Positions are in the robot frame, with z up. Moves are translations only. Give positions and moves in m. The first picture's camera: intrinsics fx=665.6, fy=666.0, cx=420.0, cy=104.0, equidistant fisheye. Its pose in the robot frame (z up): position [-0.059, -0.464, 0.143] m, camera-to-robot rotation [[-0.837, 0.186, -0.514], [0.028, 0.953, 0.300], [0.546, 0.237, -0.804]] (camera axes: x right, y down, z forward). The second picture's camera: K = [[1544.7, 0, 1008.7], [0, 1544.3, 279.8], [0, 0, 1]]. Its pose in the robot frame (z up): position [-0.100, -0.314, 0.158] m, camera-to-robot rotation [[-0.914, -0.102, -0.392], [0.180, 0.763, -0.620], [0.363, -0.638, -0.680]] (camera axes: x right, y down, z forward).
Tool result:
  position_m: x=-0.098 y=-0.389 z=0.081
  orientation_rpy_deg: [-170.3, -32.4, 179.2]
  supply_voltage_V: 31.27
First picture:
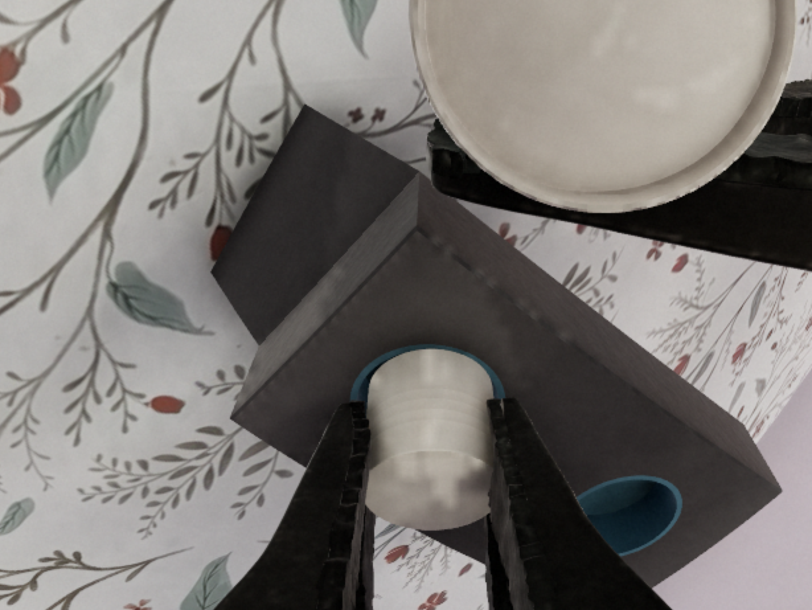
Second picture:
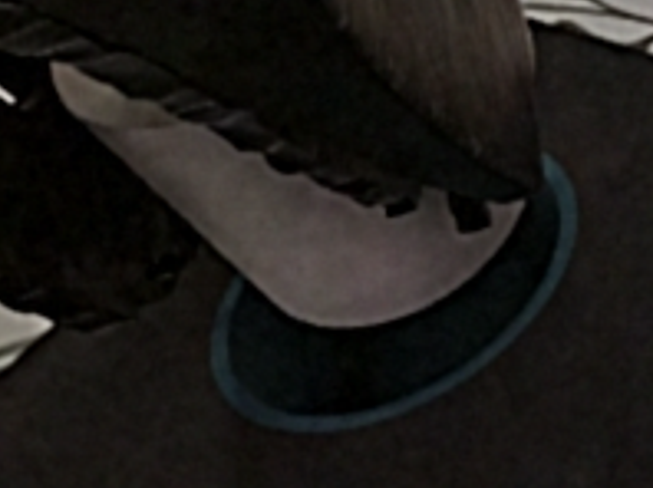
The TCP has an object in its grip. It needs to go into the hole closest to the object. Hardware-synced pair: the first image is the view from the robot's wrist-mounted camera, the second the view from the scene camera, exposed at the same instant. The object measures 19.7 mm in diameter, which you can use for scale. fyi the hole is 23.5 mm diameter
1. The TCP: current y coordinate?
-0.389 m
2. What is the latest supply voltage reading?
31.27 V
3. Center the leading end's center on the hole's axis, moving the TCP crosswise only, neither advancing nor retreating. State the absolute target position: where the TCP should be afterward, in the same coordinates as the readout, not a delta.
x=-0.097 y=-0.385 z=0.081
